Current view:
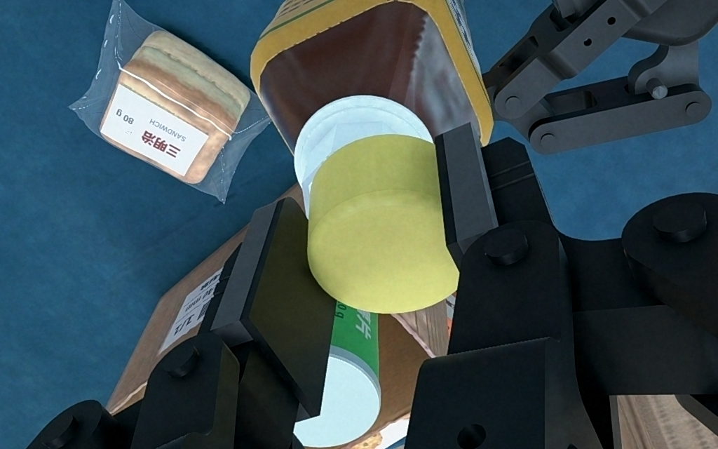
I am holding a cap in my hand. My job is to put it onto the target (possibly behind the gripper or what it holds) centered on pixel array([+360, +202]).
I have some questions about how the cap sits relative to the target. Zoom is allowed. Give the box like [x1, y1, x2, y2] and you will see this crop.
[260, 30, 580, 350]
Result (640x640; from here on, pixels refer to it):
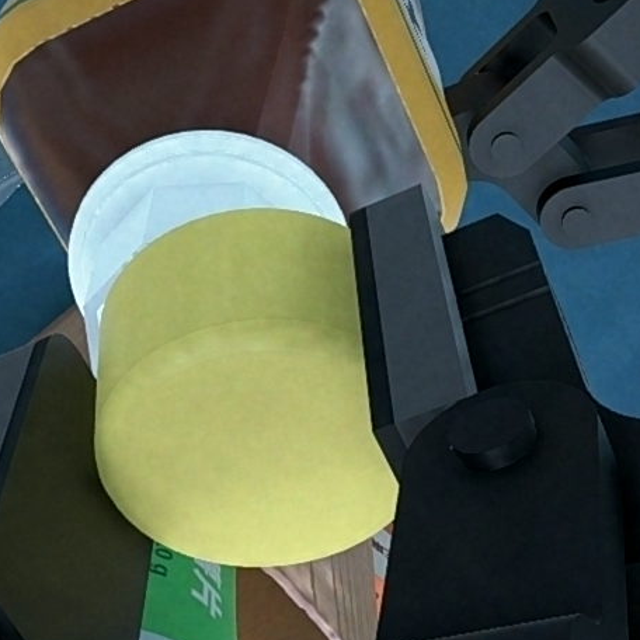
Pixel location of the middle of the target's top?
(200, 343)
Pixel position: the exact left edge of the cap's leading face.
(99, 332)
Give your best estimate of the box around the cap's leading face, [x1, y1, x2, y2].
[99, 206, 414, 448]
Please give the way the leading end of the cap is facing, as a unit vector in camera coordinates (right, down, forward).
[-0.01, -0.67, 0.74]
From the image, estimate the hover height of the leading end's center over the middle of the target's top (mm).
7 mm
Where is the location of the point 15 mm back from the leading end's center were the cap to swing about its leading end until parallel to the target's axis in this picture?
(253, 422)
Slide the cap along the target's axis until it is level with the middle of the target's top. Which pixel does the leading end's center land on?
(258, 302)
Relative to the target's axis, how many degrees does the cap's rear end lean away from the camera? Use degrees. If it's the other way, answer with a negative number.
10
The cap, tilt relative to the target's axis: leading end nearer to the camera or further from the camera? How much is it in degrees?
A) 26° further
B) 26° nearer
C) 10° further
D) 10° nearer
D
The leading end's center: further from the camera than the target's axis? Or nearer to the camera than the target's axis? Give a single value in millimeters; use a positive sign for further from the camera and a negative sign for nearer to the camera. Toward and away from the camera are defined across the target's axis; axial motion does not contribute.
-6
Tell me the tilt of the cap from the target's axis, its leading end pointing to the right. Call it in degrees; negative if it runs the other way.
-4
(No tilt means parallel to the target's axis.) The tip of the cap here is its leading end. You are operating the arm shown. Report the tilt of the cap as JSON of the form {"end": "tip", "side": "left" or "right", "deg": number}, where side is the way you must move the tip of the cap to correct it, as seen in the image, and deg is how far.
{"end": "tip", "side": "right", "deg": 4}
